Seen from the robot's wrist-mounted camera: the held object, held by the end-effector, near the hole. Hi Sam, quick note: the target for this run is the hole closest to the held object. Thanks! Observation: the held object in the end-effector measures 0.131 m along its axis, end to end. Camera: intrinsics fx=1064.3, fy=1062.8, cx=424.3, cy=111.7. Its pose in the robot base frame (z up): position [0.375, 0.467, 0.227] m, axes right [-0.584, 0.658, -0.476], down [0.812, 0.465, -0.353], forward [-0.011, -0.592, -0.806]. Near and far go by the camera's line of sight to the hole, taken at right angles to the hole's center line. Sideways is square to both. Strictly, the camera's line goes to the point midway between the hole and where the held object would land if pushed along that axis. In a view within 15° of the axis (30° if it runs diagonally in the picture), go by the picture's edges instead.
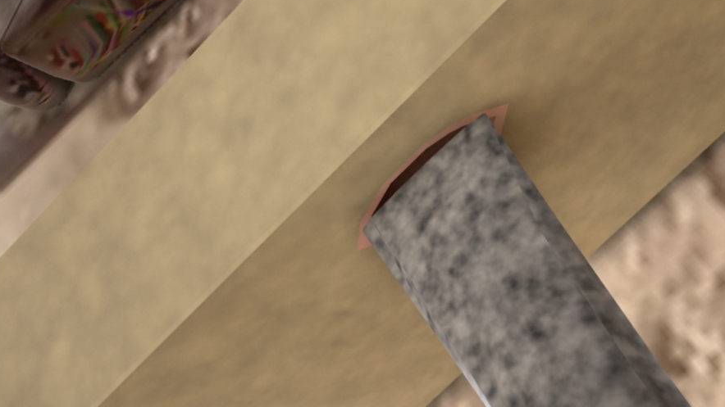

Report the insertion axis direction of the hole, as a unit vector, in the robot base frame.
[-0.24, -0.97, 0.00]
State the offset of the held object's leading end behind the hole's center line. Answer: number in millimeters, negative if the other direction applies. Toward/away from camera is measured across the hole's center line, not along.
-5.7
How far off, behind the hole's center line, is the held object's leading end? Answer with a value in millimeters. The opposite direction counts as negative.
-5.7
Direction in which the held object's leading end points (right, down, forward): [-0.47, -0.64, 0.60]
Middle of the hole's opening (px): (431, 178)
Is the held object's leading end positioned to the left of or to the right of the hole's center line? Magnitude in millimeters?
0.5 mm left
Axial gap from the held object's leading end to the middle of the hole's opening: 1.8 mm
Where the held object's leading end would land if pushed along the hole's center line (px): (415, 162)
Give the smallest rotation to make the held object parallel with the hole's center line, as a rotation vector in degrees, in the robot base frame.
[-2, 0, 1]
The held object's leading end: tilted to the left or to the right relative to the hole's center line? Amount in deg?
1.0° right
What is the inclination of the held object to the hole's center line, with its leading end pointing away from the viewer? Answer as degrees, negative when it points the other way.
1.8
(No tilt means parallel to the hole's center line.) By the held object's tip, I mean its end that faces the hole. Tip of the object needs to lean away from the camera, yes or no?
No
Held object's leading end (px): (422, 171)
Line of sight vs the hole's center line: 57.8°
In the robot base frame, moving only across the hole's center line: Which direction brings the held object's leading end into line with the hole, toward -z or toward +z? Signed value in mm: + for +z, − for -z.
-5.6
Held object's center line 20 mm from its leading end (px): (496, 278)
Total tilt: 2.1°
